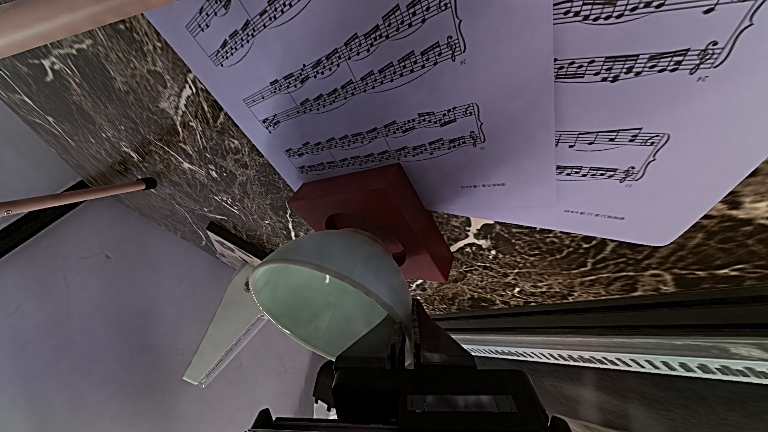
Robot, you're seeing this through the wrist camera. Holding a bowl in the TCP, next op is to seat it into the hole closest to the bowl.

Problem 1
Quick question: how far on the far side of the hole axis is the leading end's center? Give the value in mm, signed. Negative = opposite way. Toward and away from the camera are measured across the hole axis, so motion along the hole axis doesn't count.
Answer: 1
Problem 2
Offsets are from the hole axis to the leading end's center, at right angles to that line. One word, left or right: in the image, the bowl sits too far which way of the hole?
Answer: right
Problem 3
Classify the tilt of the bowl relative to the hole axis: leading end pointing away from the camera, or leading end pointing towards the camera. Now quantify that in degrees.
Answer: Away, 12°
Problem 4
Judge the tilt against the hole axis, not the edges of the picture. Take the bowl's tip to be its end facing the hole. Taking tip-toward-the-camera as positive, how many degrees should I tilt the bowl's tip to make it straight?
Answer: 12 degrees
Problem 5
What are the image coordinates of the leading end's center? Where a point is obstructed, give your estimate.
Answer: x=361, y=253
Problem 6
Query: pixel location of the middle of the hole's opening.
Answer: x=364, y=243
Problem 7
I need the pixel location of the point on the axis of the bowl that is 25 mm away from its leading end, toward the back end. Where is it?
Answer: x=348, y=278
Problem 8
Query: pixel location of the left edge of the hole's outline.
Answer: x=324, y=222
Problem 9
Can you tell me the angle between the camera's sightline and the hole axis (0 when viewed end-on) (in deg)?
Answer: 64°
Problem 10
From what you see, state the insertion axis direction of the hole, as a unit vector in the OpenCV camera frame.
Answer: [0.38, -0.73, 0.56]
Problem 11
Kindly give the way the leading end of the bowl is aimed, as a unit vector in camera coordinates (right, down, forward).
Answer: [0.30, -0.62, 0.72]
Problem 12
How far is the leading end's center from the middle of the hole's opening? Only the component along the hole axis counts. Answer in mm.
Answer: 9 mm
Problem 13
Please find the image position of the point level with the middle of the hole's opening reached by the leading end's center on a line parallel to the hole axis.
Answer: x=365, y=244
